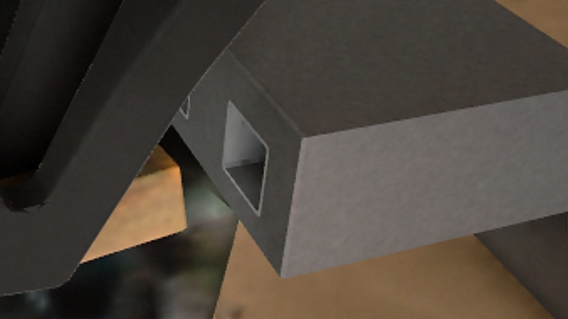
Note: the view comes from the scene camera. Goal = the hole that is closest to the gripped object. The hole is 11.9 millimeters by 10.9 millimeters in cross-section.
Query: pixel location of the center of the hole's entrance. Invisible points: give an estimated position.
x=244, y=158
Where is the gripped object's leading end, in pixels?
x=169, y=181
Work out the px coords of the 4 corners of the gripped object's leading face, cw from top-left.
x=151, y=134, x=181, y=166, x=189, y=230, x=159, y=195
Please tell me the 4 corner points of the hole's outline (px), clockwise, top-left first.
x=230, y=104, x=267, y=148, x=258, y=213, x=223, y=166
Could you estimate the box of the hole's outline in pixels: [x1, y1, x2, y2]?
[223, 104, 267, 213]
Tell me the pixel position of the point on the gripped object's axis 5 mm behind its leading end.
x=136, y=191
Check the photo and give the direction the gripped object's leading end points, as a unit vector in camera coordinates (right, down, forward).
[0.92, -0.27, 0.28]
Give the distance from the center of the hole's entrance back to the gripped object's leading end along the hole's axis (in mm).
11 mm
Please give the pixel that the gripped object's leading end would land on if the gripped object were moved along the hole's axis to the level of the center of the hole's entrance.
x=243, y=167
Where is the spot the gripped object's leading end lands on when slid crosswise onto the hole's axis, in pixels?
x=169, y=171
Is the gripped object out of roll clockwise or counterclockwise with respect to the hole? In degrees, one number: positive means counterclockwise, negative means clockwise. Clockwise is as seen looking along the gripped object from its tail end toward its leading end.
+10
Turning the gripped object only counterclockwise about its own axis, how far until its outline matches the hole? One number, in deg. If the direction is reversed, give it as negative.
-10
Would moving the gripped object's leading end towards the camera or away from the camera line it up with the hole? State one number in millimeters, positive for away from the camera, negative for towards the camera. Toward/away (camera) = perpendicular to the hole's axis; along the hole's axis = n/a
-1
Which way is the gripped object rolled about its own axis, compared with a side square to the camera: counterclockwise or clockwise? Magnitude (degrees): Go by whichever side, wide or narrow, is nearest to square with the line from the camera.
Clockwise, 30 degrees
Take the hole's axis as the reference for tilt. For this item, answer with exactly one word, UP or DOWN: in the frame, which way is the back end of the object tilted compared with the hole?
DOWN
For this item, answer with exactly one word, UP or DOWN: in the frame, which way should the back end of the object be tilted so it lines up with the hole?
UP
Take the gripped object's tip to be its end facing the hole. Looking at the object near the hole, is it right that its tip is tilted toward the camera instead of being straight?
Yes
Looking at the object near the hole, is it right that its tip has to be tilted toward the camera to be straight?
No
